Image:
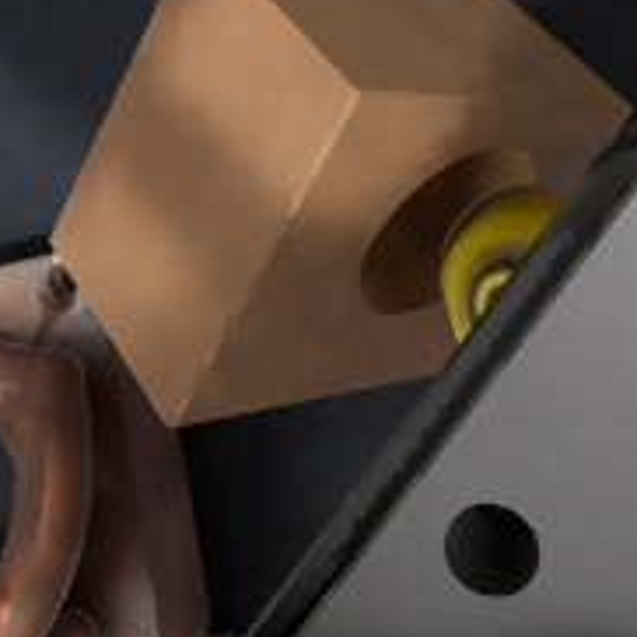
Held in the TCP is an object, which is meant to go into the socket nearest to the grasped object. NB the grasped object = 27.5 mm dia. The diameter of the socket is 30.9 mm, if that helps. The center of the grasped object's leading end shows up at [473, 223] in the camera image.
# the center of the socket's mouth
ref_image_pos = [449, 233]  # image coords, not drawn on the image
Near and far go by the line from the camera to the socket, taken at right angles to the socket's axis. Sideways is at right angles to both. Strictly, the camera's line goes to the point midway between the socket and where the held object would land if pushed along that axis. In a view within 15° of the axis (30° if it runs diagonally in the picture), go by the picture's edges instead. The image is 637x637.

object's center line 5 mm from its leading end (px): [499, 246]
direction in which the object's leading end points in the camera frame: [-0.67, -0.60, 0.43]
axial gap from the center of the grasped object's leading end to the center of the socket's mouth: 3 mm
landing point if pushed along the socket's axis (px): [460, 209]

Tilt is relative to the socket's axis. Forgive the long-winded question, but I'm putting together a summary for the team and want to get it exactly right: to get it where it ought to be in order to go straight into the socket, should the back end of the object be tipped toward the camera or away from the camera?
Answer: Toward

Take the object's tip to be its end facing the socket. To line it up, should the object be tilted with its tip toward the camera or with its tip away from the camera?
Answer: Tilt it 7° with its tip away from the camera.

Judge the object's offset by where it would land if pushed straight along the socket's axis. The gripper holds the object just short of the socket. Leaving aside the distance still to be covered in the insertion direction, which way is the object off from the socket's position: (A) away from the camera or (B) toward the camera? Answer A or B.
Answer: B

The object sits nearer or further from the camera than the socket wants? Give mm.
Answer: Nearer, 3 mm.
